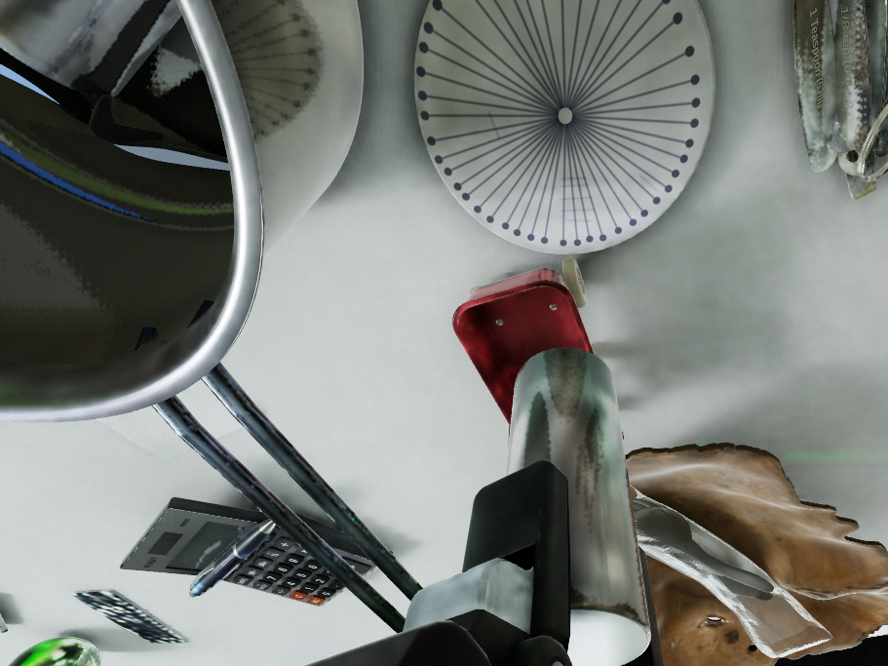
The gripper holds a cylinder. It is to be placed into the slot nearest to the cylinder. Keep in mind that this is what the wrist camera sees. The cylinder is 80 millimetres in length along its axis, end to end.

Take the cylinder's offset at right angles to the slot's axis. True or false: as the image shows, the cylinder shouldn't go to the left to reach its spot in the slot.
False
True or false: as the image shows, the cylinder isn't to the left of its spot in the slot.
True
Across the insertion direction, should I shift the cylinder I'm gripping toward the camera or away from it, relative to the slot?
I should shift it away from the camera.
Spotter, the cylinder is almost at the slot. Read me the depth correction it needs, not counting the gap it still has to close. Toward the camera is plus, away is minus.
-34.9 mm
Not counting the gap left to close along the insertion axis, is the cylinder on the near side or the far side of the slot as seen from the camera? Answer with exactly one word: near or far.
near
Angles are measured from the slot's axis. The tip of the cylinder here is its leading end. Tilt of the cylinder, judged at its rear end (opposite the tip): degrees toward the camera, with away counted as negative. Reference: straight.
2°
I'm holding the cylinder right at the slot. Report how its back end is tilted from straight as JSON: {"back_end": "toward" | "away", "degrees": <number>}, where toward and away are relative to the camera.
{"back_end": "toward", "degrees": 2}
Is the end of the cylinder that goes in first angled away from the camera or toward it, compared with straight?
away
